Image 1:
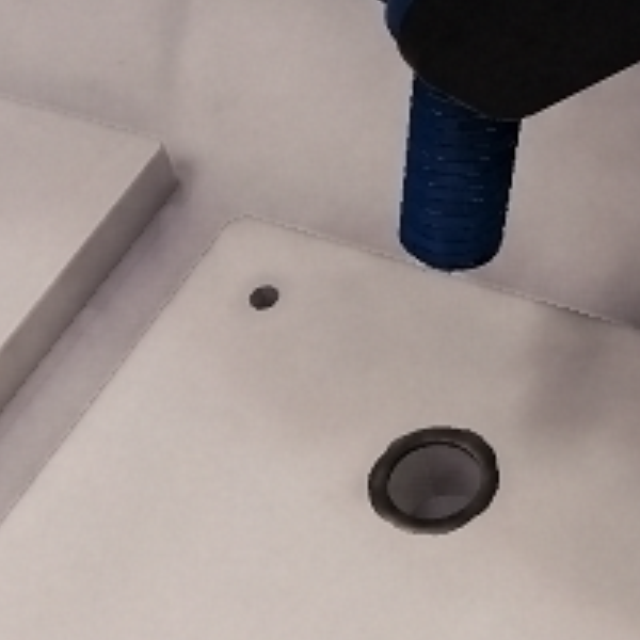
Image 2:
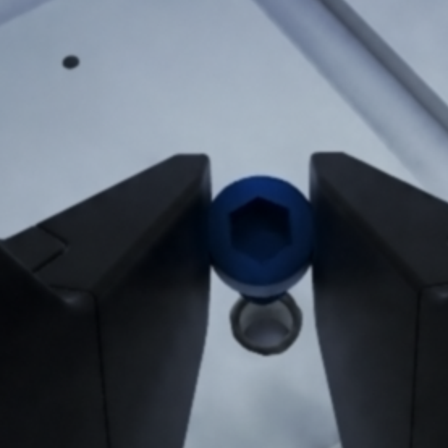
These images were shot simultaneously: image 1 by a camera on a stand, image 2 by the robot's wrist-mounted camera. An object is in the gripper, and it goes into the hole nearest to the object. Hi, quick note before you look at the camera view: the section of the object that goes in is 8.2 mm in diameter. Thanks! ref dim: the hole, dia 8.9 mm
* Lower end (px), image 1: [449, 239]
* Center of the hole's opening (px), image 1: [433, 479]
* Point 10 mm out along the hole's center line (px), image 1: [417, 419]
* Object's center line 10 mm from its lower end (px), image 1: [462, 137]
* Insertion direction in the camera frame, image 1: [0.31, 0.56, 0.76]
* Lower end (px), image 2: [262, 275]
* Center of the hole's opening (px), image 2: [265, 319]
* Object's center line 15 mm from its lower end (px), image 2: [261, 253]
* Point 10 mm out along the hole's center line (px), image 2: [264, 295]
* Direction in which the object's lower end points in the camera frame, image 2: [0.00, 0.30, 0.95]
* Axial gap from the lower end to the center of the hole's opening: 30 mm
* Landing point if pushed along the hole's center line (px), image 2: [265, 355]
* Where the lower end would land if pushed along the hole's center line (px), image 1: [492, 451]
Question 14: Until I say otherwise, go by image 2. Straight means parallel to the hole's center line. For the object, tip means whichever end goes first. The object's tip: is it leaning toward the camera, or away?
away
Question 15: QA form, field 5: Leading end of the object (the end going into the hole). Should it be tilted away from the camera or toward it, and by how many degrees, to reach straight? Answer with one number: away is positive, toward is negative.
-15°
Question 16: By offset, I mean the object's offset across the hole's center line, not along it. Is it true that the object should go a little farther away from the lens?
Yes
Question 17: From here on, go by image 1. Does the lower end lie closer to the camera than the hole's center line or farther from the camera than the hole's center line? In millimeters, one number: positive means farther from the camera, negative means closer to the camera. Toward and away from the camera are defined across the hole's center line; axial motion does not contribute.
2
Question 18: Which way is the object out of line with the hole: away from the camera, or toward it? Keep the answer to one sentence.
It is out of line away from the camera.
